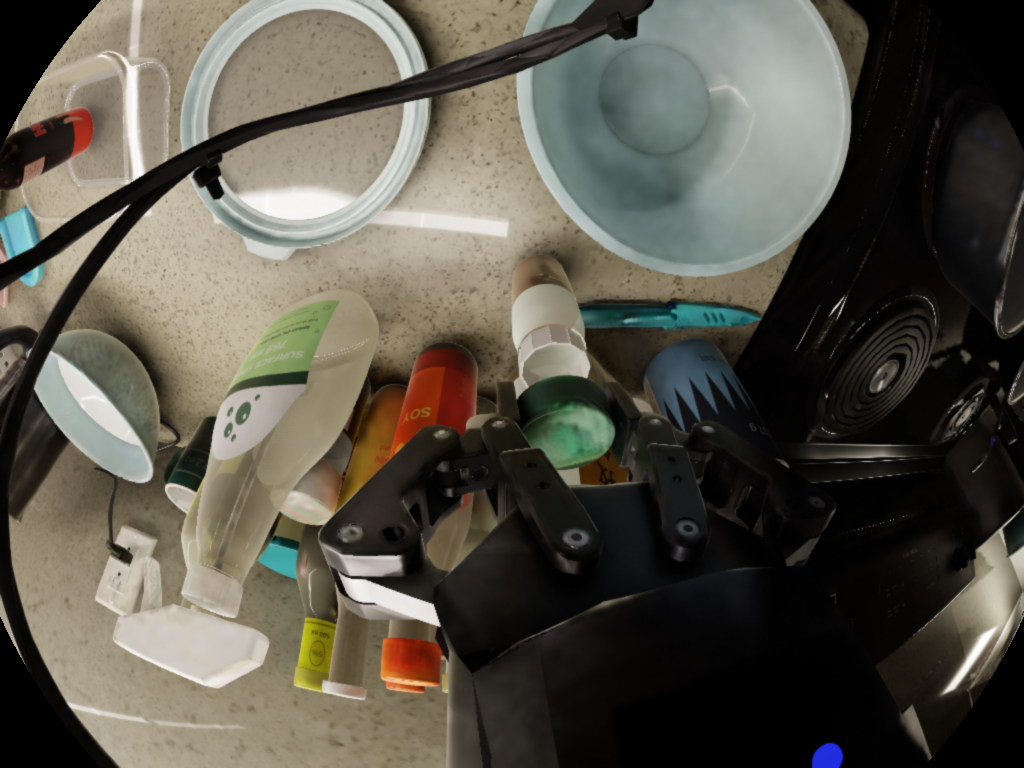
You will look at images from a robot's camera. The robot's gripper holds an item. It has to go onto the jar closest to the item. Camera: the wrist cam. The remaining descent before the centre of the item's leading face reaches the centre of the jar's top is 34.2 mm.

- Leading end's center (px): (560,410)
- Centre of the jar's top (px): (554,371)
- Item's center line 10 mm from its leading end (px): (563,428)
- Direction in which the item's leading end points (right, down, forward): [-0.04, -0.68, 0.73]
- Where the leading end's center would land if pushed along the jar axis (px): (552,360)
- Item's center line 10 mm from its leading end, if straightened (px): (563,428)

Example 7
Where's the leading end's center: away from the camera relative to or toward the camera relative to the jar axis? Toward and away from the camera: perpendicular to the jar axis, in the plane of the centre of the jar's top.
Toward

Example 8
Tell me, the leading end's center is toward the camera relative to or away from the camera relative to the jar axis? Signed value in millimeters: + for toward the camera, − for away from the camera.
6.9

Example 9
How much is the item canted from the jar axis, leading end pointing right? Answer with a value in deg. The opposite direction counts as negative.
-1
